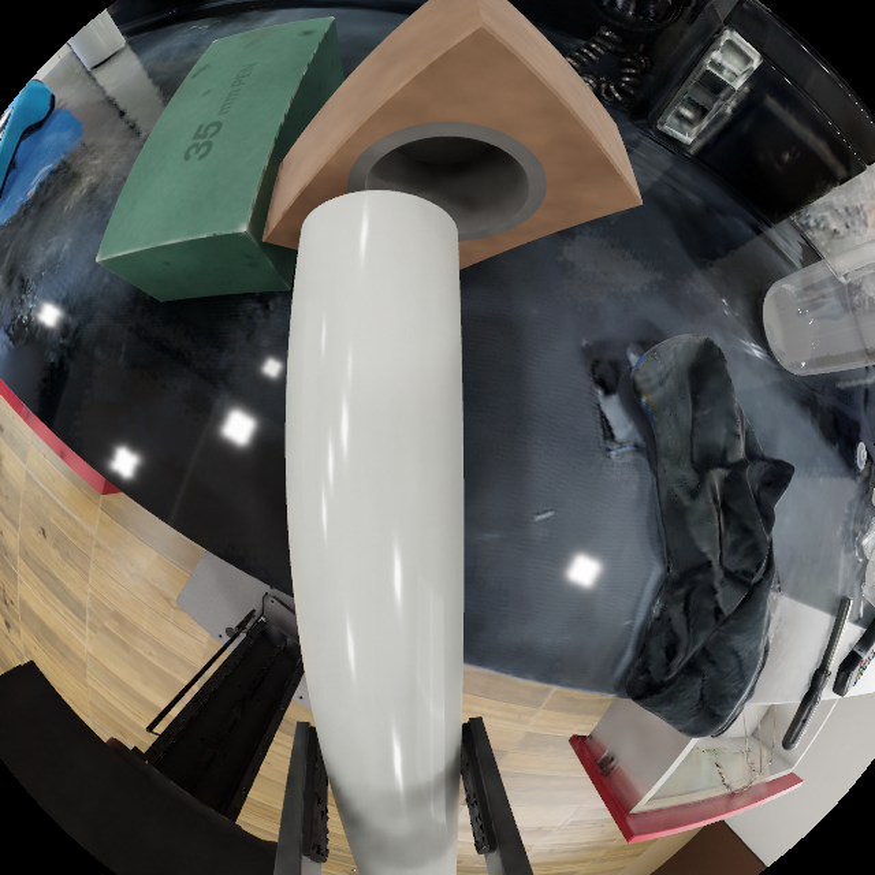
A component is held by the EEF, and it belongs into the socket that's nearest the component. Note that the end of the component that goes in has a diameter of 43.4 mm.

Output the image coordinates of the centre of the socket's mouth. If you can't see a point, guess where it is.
(447, 193)
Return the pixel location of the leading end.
(379, 235)
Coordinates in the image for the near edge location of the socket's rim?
(456, 136)
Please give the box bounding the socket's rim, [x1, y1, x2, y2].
[364, 136, 528, 234]
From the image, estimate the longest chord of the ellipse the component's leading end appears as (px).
156 px
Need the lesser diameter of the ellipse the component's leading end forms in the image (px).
82 px
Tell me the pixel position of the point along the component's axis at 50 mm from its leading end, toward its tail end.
(374, 412)
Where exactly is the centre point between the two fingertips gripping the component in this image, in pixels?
(391, 739)
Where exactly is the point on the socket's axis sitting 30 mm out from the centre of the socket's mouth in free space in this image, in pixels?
(448, 288)
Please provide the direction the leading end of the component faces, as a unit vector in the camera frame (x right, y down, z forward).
[-0.01, -1.00, 0.03]
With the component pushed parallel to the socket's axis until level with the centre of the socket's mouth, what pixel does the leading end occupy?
(381, 209)
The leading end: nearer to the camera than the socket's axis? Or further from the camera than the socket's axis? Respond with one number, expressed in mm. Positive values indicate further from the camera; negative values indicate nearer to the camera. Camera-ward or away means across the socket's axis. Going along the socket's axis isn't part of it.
+8.2
